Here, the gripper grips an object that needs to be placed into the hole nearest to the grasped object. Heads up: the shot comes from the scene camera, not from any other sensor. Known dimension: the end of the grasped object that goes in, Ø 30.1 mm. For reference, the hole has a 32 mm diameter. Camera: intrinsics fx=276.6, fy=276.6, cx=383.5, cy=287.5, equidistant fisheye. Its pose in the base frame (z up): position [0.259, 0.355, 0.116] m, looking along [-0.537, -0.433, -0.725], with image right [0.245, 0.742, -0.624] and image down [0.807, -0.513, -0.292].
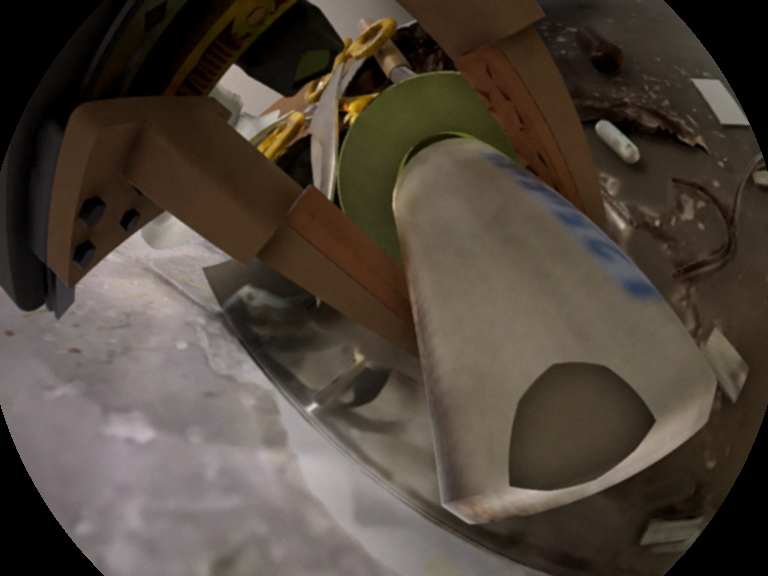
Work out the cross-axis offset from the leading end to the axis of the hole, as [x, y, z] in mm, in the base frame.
[0.0, 0.4, 0.0]

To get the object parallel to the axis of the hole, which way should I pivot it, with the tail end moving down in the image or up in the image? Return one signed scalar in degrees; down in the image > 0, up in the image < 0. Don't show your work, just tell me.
-11

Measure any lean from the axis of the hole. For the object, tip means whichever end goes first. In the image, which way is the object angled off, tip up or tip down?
Tip up

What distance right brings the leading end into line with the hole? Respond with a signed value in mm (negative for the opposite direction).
+0.3

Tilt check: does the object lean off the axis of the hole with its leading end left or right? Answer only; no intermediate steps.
Left

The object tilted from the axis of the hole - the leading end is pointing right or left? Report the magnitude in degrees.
10° left

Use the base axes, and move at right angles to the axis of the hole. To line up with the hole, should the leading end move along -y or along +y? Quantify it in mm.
0.4 mm +y
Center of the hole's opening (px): [452, 187]
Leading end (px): [457, 200]
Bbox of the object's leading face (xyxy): [392, 136, 515, 252]
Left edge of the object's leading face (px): [392, 200]
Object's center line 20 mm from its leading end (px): [485, 248]

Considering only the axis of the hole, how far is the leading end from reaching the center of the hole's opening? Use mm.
Unclear from nearly end-on: about 12 to 23 mm. A look from the side would settle it.
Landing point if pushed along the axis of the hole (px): [451, 187]
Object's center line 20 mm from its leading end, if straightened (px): [470, 227]
